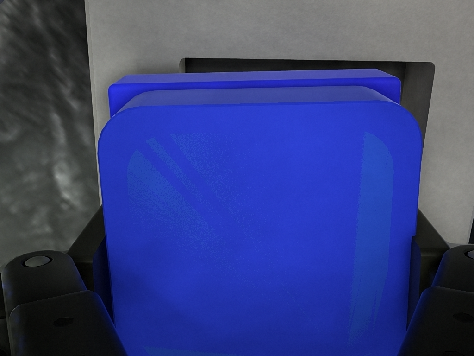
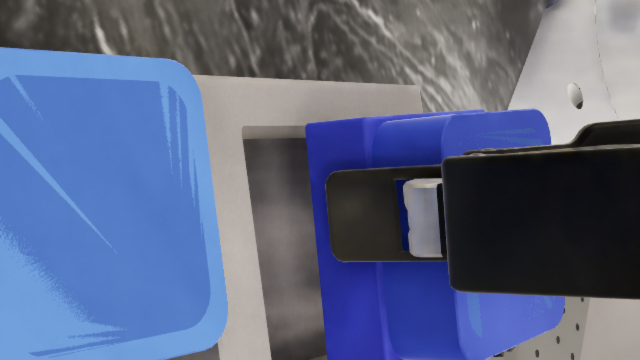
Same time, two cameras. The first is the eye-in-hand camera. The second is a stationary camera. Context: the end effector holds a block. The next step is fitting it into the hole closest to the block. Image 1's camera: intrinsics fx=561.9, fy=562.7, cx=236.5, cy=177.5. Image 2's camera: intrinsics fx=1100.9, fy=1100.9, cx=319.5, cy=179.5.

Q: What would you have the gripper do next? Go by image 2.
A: Tilt the block's tail end 5 deg up in the image, pivoting on its leading end. Roll it 2 deg clockwise, as seen from its tail end. Move the block 1.4 mm down in the image and 13.1 mm towards the camera. Then slide it straight in.
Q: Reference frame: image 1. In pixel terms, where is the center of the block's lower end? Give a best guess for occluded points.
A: (253, 194)
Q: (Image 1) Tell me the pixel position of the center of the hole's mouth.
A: (300, 179)
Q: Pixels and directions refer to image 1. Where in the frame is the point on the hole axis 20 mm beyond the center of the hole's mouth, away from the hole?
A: (311, 210)
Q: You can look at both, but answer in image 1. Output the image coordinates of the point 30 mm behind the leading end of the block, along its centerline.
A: (259, 240)
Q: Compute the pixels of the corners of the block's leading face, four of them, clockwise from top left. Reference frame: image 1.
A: (122, 74), (380, 68), (368, 299), (141, 305)
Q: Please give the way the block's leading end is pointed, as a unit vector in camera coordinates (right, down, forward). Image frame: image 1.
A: [-0.01, -0.29, 0.96]
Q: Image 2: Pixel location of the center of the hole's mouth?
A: (335, 243)
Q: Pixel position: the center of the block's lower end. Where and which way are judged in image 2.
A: (384, 232)
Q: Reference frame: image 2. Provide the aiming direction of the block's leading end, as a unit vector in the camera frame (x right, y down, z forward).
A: [-0.80, 0.06, 0.60]
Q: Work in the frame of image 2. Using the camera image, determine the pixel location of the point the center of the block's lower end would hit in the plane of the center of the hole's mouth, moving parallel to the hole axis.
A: (362, 235)
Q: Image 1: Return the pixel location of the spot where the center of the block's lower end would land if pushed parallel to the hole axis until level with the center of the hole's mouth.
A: (252, 183)
